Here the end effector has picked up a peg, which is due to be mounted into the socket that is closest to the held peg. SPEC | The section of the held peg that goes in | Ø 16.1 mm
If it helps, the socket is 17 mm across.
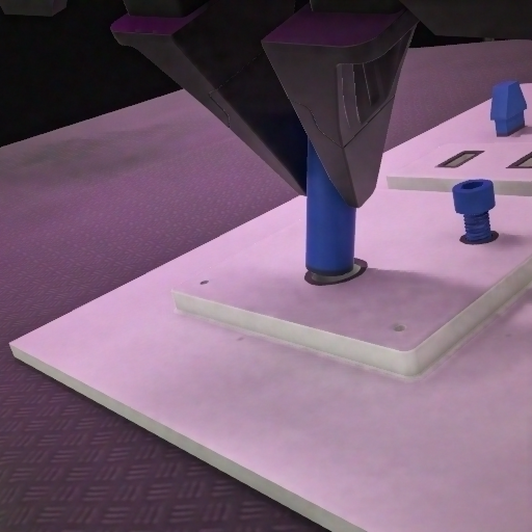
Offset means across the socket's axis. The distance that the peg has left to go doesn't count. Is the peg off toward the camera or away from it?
toward
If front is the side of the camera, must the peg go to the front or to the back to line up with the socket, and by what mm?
To the back, 2.6 mm.
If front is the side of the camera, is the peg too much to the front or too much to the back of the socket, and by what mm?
Too much to the front, 2.6 mm.
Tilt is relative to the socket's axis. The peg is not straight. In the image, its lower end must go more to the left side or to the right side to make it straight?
right
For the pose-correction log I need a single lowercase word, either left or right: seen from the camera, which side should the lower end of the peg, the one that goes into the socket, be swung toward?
right
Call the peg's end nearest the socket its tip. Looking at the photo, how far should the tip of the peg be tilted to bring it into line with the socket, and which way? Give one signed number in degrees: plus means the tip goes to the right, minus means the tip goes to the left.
13°
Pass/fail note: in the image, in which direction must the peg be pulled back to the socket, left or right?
Right
